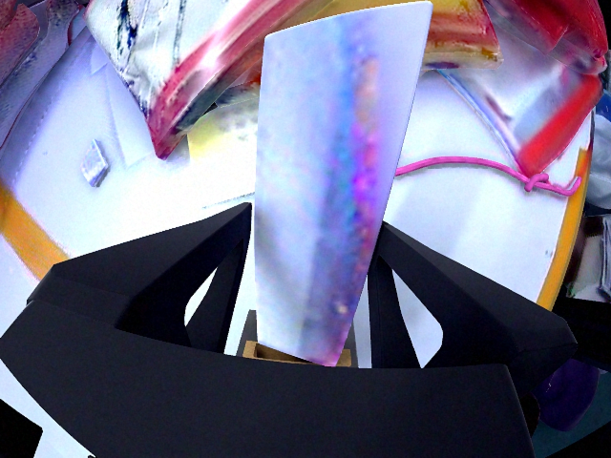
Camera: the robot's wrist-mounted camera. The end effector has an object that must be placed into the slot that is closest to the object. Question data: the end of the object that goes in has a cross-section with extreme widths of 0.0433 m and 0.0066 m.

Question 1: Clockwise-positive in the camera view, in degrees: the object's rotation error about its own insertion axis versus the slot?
14°

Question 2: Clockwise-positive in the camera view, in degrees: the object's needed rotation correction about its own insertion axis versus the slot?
-14°

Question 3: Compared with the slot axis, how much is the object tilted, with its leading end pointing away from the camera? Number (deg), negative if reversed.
5

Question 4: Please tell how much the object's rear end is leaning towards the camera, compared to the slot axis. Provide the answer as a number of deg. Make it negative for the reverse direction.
5

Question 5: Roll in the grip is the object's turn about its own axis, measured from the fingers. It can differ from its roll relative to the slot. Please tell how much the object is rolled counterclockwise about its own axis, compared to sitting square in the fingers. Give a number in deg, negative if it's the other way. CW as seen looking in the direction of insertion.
-16

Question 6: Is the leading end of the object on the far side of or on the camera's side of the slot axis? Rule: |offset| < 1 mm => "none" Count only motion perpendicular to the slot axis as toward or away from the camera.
Camera's side

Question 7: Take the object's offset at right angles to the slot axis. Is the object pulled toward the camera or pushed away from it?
pulled
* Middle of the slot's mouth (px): [297, 354]
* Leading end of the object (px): [297, 352]
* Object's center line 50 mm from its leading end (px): [311, 283]
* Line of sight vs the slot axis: 40°
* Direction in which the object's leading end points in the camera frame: [-0.13, 0.84, 0.52]
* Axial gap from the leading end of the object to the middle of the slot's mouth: 5 mm
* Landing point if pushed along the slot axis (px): [296, 358]
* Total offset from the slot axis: 3 mm
